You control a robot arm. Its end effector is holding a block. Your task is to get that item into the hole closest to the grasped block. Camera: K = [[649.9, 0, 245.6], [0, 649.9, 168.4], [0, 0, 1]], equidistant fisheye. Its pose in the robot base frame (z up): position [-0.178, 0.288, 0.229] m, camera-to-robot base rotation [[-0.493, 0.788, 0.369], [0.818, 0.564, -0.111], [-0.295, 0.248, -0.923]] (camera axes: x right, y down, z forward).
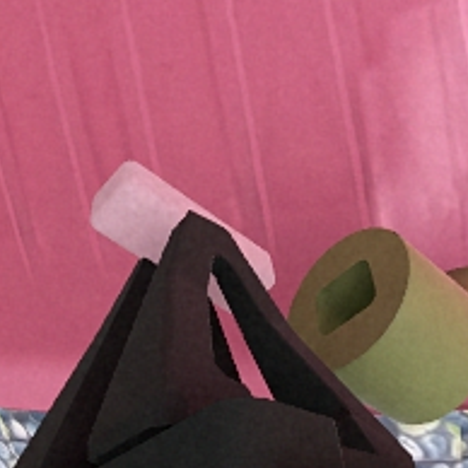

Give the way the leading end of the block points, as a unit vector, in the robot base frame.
[0.22, 0.86, -0.46]
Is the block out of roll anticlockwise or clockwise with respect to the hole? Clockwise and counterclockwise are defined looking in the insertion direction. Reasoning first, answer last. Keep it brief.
Across its leading end, its midline runs from (236, 304) to (276, 269)
Matched to the hole, that would run from (236, 302) to (276, 271)
So it's rolled about 6° anticlockwise
So: anticlockwise
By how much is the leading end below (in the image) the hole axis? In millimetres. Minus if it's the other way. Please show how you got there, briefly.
Leading end at (256, 287), hole at (344, 297)
Gap along the axis ≈ 26.9 mm
Pushed straight in, it lands at (322, 330)
Its miss has a component of 39.7 px toward the bottom of the picture
Scale that way ≈ 3.39 px/mm
Offset = 39.7 / 3.39 = 11.7 mm
So: 11.7
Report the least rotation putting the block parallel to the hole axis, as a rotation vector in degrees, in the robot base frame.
[1, 0, 0]
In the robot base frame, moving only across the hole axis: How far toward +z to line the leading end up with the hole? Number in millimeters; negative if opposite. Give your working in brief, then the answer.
Move toward the bottom of the picture ≈ -11.7 mm, along [0.88, 0.01, 0.47]
Move away from the viewer ≈ 0.1 mm, along [0.41, -0.50, -0.76]
z: -11.7 × 0.47 + 0.1 × -0.76 = -5.6 mm
So: -5.6
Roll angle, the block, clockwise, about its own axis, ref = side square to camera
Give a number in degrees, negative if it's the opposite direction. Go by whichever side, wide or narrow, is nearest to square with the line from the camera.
28
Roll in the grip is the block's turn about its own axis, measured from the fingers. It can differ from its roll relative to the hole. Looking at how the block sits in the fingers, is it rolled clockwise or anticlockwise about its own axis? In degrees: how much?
anticlockwise, 9°
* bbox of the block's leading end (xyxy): [234, 254, 280, 320]
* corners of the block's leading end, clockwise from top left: (234, 290), (272, 254), (280, 284), (238, 320)
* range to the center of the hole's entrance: 19.4 cm
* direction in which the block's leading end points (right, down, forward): [0.73, 0.55, 0.41]
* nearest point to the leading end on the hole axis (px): (280, 252)
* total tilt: 1°
